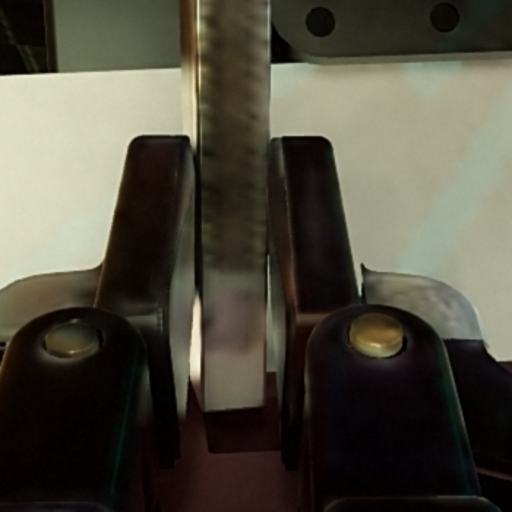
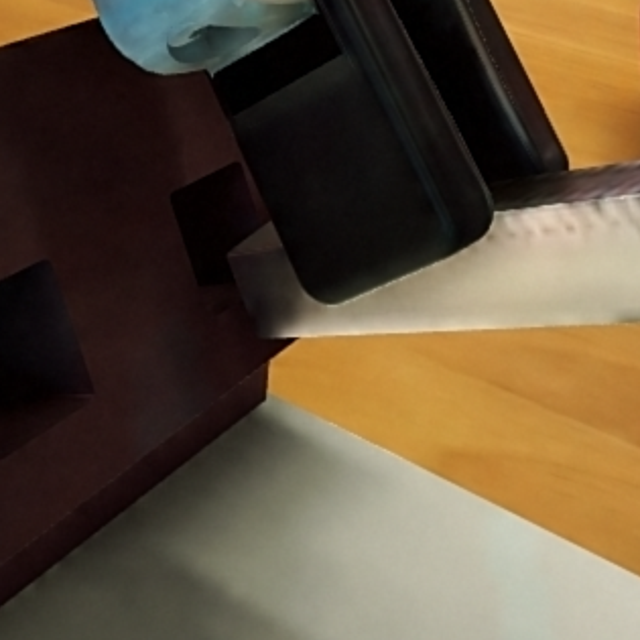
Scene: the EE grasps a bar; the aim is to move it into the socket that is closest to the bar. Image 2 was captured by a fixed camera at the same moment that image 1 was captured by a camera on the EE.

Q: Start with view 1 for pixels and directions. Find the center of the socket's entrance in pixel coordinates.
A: (248, 423)
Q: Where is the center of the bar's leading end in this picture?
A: (227, 394)
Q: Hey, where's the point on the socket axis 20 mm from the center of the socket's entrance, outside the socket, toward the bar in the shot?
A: (248, 288)
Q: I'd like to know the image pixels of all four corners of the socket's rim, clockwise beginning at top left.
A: (201, 400), (283, 396), (300, 449), (208, 454)
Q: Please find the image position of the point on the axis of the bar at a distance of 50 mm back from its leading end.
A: (223, 25)
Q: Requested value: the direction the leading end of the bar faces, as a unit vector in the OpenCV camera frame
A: [0.00, 0.90, 0.44]
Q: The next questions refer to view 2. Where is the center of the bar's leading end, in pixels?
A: (263, 278)
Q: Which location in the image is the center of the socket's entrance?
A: (225, 237)
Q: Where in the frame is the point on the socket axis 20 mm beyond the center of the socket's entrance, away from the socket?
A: (356, 219)
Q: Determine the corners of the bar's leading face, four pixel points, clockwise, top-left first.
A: (221, 254), (269, 217), (302, 300), (256, 341)
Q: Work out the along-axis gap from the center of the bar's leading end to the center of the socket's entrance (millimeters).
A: 1 mm
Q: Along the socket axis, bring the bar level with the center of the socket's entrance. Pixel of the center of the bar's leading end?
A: (254, 279)
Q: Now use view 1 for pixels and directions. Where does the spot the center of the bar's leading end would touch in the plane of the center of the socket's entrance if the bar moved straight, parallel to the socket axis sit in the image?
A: (227, 403)
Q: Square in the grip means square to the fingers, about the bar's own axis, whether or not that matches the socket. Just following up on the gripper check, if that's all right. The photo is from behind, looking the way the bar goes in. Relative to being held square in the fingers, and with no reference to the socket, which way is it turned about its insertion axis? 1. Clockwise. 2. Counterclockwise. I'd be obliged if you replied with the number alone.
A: 2
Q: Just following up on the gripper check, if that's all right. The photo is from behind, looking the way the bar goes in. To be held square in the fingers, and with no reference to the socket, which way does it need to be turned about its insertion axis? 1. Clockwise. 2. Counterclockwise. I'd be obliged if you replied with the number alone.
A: 1
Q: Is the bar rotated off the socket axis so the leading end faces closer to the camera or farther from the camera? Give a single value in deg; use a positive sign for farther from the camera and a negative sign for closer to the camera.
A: 0
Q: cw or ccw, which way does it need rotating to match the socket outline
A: cw
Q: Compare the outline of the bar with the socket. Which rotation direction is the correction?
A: Clockwise
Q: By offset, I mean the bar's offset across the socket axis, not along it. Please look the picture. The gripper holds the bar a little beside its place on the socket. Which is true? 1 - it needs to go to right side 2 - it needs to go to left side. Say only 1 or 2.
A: 1
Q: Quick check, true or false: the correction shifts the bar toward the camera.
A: True
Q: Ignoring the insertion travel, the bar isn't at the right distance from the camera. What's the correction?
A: Bring it closer to the camera.
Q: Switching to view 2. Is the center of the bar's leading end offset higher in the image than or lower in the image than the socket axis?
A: lower
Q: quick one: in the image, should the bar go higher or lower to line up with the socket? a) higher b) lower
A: a
